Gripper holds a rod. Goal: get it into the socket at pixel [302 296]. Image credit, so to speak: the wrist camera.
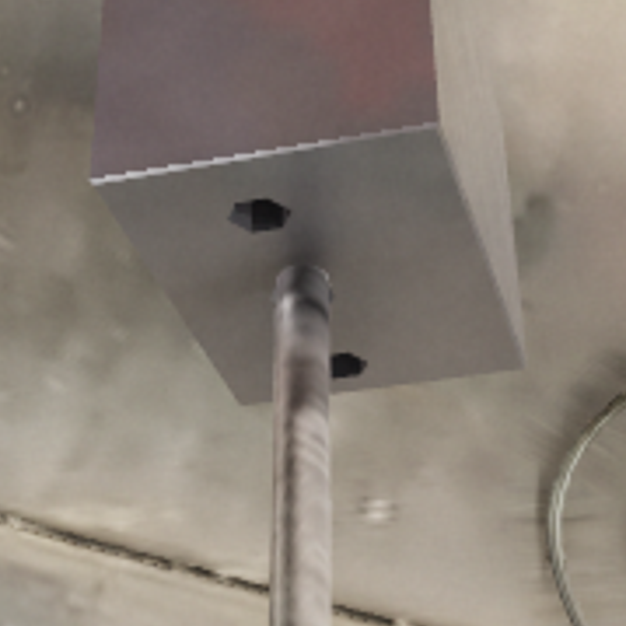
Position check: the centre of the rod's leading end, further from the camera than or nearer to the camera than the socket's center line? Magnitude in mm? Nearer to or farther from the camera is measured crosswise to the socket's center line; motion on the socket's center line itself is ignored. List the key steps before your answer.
Leading end at (302, 280), socket at (302, 296)
Gap along the axis ≈ 2.1 mm
Pushed straight in, it lands at (302, 266)
Its miss has a component of 29.7 px nearer to the camera
Scale that way ≈ 3.92 px/mm
Offset = 29.7 / 3.92 = 7.6 mm
Final answer: nearer, 7.6 mm

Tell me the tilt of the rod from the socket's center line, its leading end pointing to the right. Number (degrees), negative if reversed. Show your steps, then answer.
Leading end at (302, 280)
30 mm back along its center line: (300, 491)
If it were straight, that would be at (306, 501)
The difference has a component of 5.2 px to the left
At about 8.56 px/mm, that's 5.2 / 8.56 = 0.6 mm
Its rear end leans asin(0.6 / 30) = 1° that way, so its leading end points to the right
Final answer: 1

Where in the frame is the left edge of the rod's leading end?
(276, 280)

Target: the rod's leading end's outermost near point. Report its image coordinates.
(302, 264)

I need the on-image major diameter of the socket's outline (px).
63 px

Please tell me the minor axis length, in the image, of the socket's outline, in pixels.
31 px

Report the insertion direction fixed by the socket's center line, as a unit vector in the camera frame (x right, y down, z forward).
[0.00, -0.80, 0.61]

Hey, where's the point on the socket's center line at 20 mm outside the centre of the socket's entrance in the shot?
(304, 435)

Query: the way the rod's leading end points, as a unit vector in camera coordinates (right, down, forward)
[0.02, -0.74, 0.67]

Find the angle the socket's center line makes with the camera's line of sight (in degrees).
60°

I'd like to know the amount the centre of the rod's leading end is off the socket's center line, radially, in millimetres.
7.6 mm
